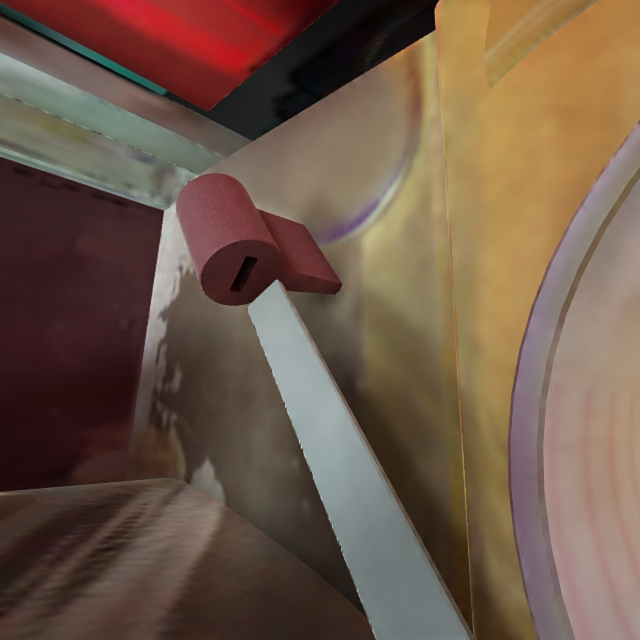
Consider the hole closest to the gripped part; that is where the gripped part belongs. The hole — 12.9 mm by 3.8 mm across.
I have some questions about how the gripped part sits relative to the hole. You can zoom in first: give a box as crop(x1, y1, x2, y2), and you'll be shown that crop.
crop(150, 230, 380, 460)
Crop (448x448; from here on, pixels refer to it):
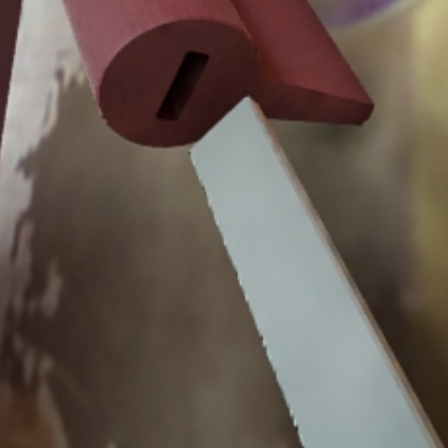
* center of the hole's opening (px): (182, 87)
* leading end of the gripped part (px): (222, 127)
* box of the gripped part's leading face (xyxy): [186, 93, 258, 159]
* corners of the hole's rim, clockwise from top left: (187, 50), (210, 54), (177, 121), (154, 118)
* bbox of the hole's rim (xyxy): [154, 50, 210, 121]
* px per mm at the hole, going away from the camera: 5.1
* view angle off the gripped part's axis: 36°
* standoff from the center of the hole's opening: 10.6 mm
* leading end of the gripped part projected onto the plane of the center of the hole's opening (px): (200, 79)
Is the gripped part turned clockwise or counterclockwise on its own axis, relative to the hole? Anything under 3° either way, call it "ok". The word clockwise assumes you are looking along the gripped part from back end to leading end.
clockwise
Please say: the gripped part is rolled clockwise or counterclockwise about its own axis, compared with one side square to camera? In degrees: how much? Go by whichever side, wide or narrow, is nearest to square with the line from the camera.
counterclockwise, 23°
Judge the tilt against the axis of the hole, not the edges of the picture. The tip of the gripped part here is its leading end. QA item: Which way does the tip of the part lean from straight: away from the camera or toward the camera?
The tip leans 11° away from the camera.
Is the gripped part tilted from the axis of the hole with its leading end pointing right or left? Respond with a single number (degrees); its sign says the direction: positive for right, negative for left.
0
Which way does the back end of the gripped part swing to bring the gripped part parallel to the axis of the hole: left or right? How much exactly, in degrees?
0°
